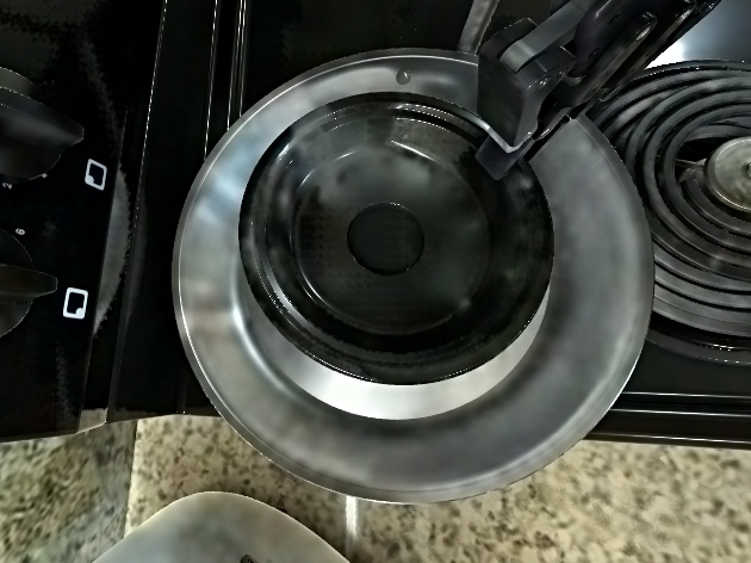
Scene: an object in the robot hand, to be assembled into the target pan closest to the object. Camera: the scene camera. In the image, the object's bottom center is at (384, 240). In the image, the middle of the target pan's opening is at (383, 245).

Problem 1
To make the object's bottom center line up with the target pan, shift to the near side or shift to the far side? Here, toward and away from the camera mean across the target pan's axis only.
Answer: Near side
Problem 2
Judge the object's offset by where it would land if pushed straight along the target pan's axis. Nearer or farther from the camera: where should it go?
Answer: nearer
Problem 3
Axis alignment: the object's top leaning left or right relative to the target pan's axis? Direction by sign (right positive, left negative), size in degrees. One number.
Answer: 7.2
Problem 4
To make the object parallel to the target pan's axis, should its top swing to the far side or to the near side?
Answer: Far side
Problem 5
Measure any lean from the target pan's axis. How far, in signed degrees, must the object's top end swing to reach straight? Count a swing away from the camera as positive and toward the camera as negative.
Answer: +2.5°
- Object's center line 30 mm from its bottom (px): (388, 226)
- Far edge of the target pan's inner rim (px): (339, 66)
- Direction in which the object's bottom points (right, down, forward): [0.14, 0.25, 0.96]
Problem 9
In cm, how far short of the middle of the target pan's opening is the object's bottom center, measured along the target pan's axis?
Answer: Hard to tell at this size: about 0.00 to 2.90 cm. A closer look would help.
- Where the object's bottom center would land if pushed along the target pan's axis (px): (385, 241)
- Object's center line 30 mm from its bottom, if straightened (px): (381, 226)
